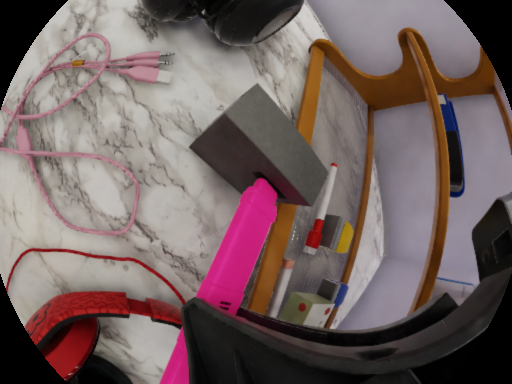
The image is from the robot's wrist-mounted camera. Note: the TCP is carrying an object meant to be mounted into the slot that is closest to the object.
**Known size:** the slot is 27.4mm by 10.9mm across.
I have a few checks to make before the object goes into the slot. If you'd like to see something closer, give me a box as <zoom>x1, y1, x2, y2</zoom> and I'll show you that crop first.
<zoom>160, 90, 380, 310</zoom>
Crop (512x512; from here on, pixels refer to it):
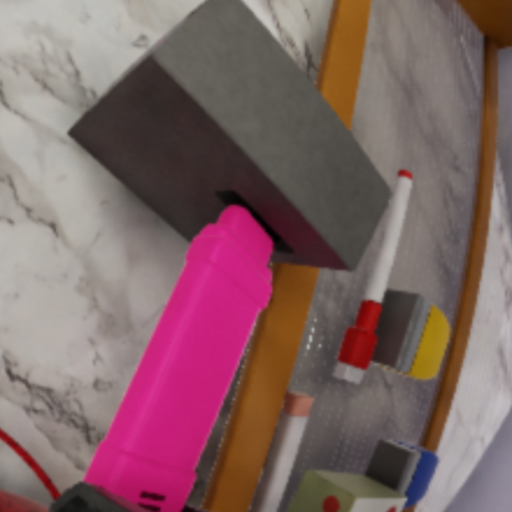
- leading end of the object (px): [252, 222]
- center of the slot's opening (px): [255, 223]
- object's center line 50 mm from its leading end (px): [176, 398]
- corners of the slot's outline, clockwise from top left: [212, 192], [234, 189], [296, 253], [273, 251]
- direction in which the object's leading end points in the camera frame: [0.37, -0.83, 0.41]
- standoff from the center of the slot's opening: 1.7 mm
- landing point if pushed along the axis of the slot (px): [255, 217]
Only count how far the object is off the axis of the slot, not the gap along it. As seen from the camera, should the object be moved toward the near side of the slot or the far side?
far
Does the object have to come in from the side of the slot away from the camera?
No
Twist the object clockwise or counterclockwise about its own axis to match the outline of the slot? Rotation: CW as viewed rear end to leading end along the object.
counterclockwise
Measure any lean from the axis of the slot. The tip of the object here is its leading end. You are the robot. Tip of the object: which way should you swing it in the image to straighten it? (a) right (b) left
a
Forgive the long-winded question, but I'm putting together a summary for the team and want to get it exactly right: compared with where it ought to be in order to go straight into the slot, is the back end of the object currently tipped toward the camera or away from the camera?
Toward
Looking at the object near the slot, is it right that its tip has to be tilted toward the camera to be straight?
Yes
